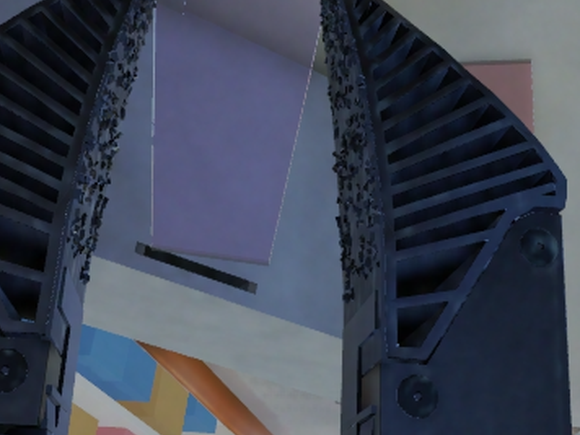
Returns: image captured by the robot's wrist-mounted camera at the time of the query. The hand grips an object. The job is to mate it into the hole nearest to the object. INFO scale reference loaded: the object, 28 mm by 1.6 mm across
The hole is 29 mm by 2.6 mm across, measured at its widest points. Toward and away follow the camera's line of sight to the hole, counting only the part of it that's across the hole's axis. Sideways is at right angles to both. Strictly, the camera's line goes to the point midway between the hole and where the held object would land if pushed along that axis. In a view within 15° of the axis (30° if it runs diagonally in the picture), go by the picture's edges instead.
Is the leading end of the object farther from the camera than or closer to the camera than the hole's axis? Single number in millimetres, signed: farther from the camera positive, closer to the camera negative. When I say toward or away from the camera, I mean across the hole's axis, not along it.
-2.0

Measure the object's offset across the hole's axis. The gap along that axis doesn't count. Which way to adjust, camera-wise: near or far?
Far.

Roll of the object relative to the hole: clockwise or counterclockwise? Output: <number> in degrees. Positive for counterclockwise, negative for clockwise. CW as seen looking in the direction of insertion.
0

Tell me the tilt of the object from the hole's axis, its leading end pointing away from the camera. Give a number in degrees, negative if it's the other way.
+13

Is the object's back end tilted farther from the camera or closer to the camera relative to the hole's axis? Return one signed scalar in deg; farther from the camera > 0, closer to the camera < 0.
-13

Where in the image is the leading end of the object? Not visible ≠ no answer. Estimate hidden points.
(210, 255)

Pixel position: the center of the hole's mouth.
(197, 268)

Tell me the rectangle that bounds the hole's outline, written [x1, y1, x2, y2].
[143, 245, 249, 291]

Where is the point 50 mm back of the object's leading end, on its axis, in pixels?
(224, 129)

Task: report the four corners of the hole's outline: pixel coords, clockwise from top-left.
(145, 245), (249, 281), (247, 291), (143, 255)

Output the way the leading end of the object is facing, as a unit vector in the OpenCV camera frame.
[-0.13, 0.58, 0.81]

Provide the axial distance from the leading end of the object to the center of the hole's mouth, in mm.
11.4 mm

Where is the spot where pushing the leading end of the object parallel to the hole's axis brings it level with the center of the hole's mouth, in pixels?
(189, 268)

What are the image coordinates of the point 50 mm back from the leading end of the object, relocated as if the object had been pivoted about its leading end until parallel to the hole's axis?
(324, 181)

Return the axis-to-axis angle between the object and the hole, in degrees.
26°
